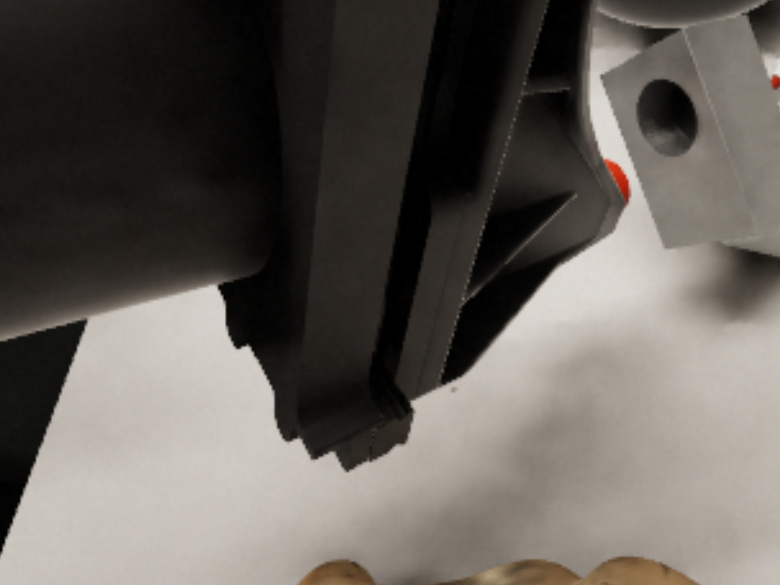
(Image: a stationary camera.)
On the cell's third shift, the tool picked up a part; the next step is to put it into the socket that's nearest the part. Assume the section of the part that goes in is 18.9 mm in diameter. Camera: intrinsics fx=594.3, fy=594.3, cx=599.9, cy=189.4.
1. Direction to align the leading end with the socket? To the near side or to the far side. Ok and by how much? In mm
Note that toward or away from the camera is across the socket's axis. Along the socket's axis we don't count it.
10.1 mm to the near side
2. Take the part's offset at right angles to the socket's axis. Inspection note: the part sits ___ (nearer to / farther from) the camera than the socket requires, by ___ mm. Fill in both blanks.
Farther from, 10.1 mm
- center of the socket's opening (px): (665, 118)
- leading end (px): (611, 184)
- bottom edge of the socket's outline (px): (679, 156)
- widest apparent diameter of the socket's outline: 80 px
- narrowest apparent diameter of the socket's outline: 58 px
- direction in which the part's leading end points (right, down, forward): [0.73, -0.31, 0.61]
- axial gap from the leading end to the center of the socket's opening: 21.9 mm
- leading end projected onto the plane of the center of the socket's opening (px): (659, 164)
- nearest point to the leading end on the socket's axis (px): (616, 136)
